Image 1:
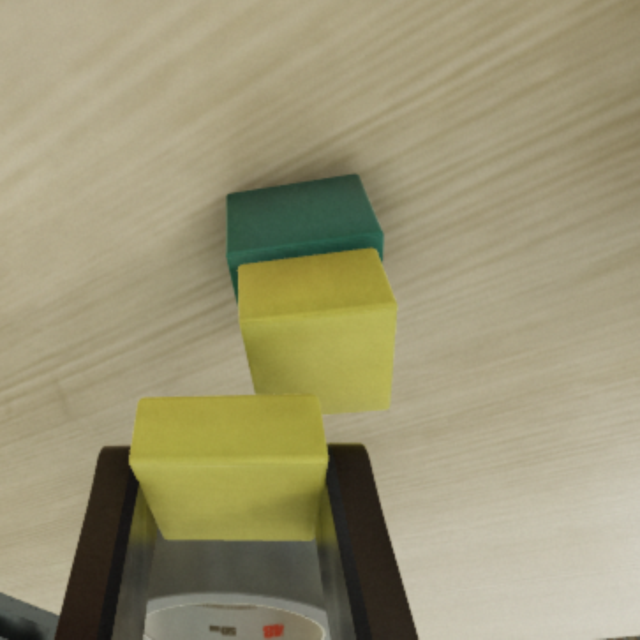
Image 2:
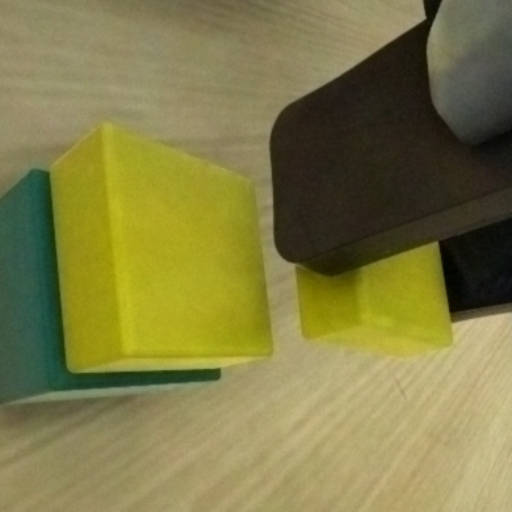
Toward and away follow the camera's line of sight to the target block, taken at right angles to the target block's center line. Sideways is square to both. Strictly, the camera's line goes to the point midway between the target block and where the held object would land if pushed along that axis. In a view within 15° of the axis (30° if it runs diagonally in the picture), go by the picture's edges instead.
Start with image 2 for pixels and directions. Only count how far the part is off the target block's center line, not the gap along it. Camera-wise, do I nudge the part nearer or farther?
nearer
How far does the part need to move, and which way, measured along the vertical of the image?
8.5 mm toward the top
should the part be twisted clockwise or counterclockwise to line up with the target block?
counterclockwise
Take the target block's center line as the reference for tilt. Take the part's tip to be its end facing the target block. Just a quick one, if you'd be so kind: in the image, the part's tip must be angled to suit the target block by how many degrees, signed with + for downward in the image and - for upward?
-2.7°
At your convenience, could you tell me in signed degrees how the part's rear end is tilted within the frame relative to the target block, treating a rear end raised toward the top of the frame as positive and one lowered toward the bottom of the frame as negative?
+2.7°
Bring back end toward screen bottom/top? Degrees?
Toward screen bottom, 2.7°
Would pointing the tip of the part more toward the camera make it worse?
Yes
